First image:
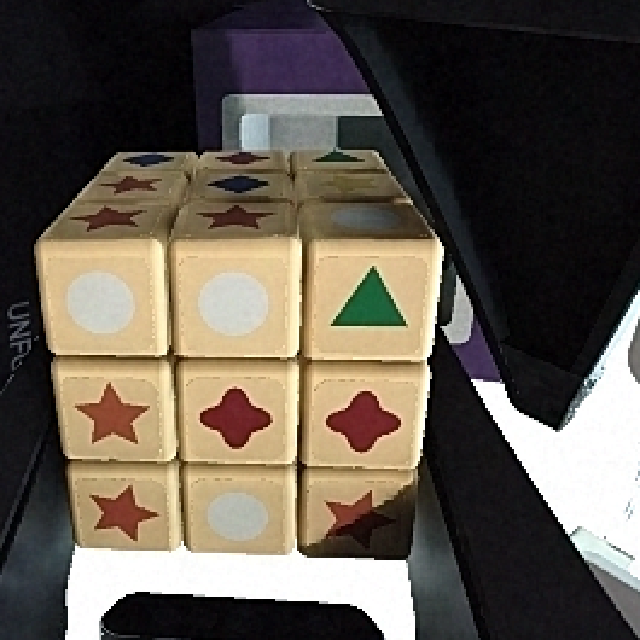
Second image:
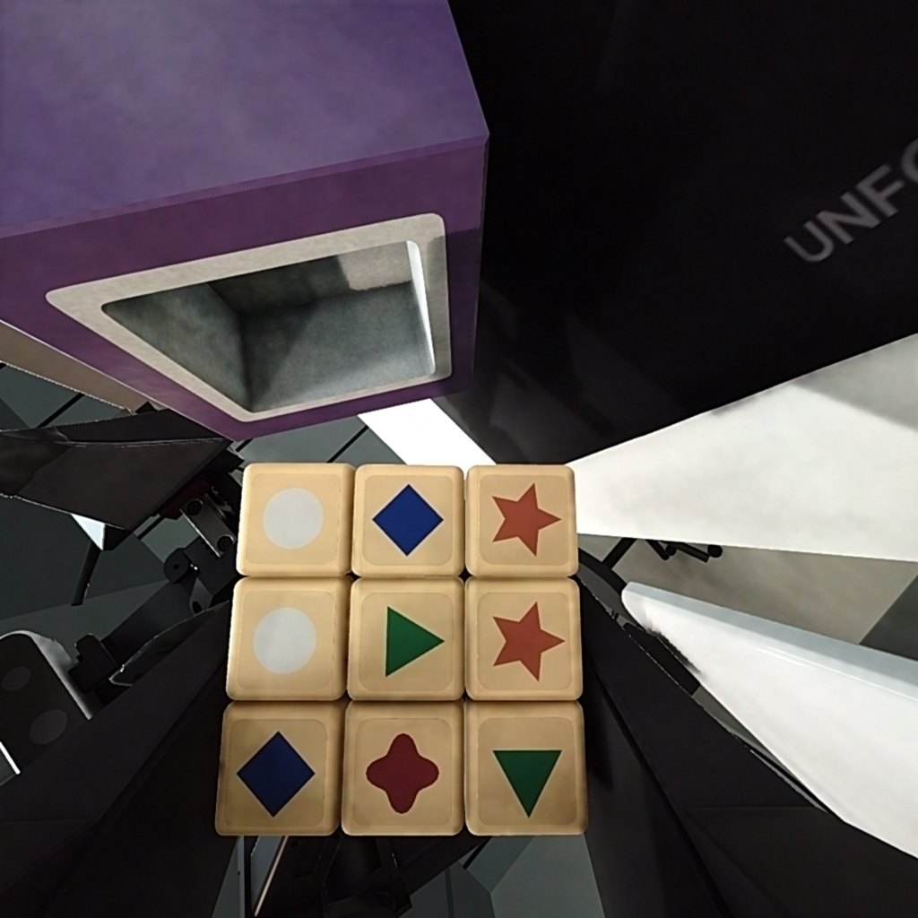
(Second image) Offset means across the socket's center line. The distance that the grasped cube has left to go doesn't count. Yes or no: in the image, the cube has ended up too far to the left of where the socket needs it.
No
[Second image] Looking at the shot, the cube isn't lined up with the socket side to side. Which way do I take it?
Left
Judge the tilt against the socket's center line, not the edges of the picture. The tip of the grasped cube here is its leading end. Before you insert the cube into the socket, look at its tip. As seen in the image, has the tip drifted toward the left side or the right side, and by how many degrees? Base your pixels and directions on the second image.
The right side, 12 degrees
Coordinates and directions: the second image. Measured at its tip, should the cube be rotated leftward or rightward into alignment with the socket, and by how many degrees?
Leftward, 12°
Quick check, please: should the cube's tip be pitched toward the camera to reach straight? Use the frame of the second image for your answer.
No
